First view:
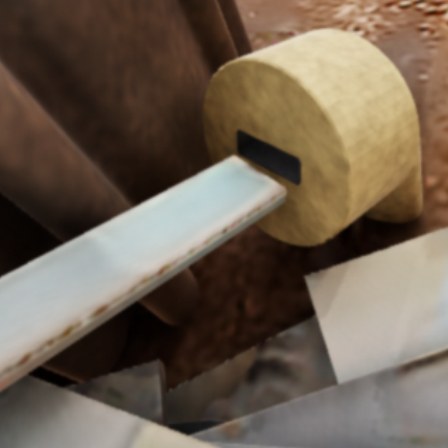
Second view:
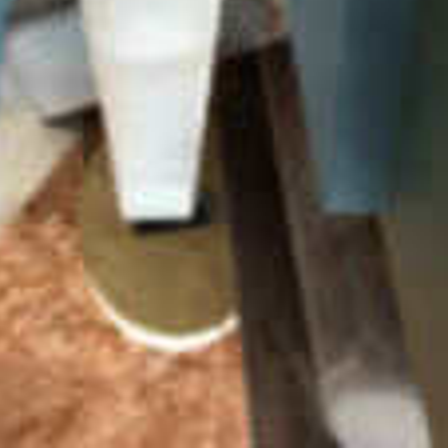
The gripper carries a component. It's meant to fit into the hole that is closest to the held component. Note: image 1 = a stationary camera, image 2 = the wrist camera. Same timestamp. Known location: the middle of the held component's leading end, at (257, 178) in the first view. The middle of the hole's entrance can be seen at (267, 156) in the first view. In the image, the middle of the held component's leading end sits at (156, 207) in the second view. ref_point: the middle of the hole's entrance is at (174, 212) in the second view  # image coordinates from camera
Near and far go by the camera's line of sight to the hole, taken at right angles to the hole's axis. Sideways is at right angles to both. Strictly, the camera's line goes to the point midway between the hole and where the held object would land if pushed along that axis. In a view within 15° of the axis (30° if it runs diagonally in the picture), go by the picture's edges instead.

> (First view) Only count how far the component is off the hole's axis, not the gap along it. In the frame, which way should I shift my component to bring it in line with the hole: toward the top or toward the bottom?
top
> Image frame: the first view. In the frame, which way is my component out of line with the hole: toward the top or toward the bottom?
bottom
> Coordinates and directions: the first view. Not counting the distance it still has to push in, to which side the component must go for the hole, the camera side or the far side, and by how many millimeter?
To the far side, 3.7 mm.
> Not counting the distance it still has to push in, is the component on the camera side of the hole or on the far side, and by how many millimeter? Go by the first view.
On the camera side, 3.7 mm.
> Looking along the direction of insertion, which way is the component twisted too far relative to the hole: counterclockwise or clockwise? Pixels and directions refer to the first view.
clockwise
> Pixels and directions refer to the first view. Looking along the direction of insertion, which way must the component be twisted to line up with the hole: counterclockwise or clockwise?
counterclockwise
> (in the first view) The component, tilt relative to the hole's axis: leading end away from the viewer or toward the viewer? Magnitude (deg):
2° away
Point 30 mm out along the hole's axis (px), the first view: (182, 203)
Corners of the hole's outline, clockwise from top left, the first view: (238, 130), (298, 159), (297, 184), (239, 154)
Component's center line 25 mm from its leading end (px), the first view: (184, 221)
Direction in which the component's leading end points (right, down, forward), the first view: [0.68, -0.34, 0.65]
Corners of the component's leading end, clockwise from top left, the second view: (121, 198), (190, 196), (192, 217), (121, 219)
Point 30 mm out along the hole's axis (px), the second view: (177, 188)
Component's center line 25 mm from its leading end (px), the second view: (155, 189)
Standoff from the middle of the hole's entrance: 9.2 mm
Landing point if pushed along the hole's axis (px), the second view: (155, 214)
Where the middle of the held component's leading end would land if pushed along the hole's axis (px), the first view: (281, 164)
